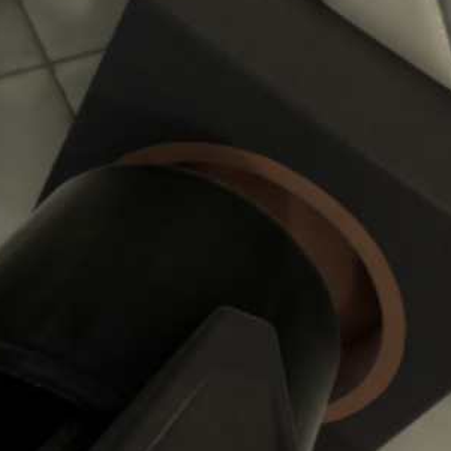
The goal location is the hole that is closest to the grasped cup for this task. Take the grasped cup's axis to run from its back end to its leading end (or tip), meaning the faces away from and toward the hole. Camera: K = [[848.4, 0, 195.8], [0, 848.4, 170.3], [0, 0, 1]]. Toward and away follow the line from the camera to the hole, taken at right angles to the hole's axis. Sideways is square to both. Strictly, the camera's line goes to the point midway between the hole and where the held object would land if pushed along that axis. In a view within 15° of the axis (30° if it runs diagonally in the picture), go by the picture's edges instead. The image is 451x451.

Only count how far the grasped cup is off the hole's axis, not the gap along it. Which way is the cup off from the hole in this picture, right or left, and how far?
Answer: Left, 8.3 mm
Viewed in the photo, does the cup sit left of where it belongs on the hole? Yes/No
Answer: Yes
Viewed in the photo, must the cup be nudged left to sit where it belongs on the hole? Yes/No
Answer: No
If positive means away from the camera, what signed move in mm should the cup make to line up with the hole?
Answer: +9.7 mm
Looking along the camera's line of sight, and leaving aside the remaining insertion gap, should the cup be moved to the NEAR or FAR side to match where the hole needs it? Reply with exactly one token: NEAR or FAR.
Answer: FAR
